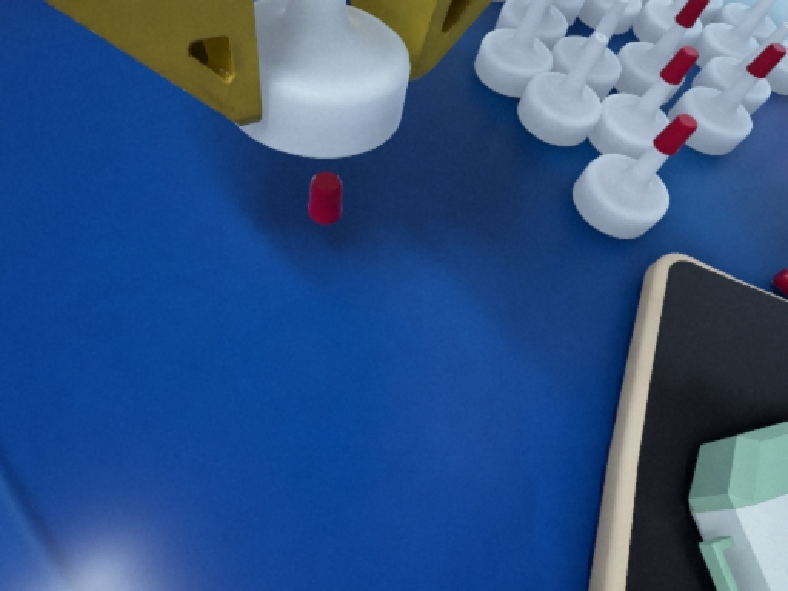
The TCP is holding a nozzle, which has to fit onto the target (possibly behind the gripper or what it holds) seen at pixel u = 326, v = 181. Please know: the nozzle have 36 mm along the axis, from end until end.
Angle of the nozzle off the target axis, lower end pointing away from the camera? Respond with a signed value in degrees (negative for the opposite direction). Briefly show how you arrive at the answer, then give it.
Lower end at (315, 101)
10 mm back along its center line: (317, 47)
If it were straight, that would be at (316, 50)
The difference has a component of 4.0 px away from the camera
At about 3.73 px/mm, that's 4.0 / 3.73 = 1.1 mm
Its upper end leans asin(1.1 / 10) = 6° that way, so its lower end points toward the camera
So: -6
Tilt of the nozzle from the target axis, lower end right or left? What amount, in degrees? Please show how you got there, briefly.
Lower end at (315, 101)
10 mm back along its center line: (317, 47)
If it were straight, that would be at (316, 50)
The difference has a component of 0.1 px right
At about 6.13 px/mm, that's 0.1 / 6.13 = 0.0 mm
Its upper end leans asin(0.0 / 10) = 0° that way
So: 0°
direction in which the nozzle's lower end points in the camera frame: [-0.17, 0.56, 0.81]
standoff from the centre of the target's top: 20.8 mm
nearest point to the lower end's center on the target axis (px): (331, 104)
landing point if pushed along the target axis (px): (314, 179)
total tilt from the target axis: 6°
